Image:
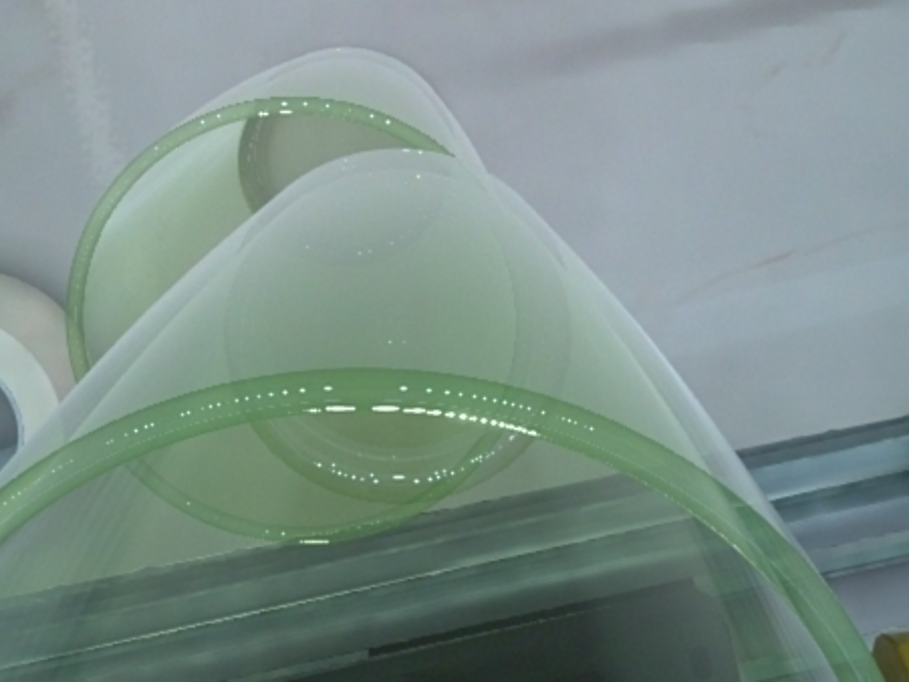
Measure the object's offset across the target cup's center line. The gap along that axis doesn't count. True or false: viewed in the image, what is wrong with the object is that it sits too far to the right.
True
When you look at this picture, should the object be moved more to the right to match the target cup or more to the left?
left
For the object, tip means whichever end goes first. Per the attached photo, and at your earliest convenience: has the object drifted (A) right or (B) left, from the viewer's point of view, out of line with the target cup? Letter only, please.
A
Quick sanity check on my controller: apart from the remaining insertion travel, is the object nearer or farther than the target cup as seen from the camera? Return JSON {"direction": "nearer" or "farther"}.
{"direction": "nearer"}
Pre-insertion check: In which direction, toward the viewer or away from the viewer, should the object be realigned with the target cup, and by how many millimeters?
Away from the viewer, 6.9 mm
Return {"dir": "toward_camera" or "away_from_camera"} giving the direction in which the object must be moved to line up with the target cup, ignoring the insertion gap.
{"dir": "away_from_camera"}
